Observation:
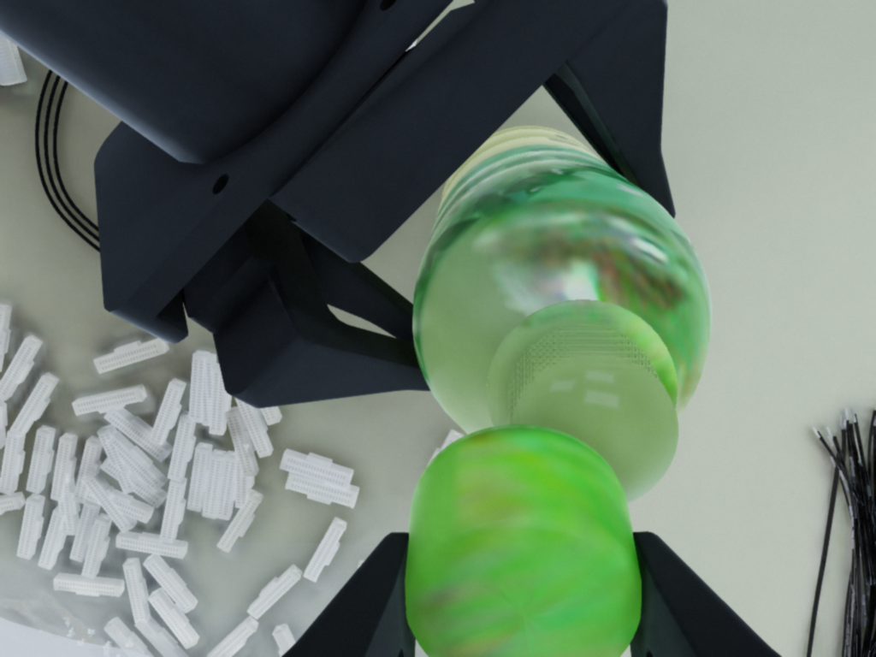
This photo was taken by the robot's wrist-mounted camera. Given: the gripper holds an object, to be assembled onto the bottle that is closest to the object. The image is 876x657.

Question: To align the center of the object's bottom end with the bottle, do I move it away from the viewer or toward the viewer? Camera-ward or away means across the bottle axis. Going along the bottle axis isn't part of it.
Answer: toward
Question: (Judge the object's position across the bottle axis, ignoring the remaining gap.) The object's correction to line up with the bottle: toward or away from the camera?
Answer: Toward
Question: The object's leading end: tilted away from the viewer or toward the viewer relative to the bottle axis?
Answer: toward
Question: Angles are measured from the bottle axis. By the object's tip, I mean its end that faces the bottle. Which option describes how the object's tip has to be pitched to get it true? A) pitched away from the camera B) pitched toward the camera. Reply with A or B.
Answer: A
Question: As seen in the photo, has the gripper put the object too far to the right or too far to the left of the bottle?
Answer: It has put it too far to the left.
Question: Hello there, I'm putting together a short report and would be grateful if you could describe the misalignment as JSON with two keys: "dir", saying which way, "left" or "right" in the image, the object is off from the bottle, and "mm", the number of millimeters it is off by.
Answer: {"dir": "left", "mm": 12.4}
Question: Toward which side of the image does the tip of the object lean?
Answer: Right
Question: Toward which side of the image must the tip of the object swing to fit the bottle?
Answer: Left
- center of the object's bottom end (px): [517, 511]
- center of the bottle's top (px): [594, 435]
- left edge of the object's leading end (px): [413, 524]
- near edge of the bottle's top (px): [582, 356]
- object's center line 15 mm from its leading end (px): [521, 589]
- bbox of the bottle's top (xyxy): [510, 355, 678, 510]
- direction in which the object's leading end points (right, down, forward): [0.05, -0.46, 0.88]
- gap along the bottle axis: 7.2 mm
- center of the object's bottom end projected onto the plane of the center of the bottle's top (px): [516, 488]
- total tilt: 12°
